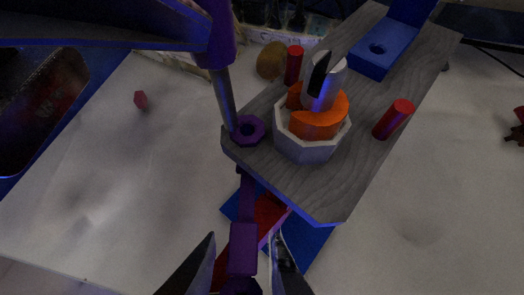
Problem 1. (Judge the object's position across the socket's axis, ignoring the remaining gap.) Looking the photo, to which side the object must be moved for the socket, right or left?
Right

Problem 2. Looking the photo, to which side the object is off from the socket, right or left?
Left

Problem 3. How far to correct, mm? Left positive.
-7 mm
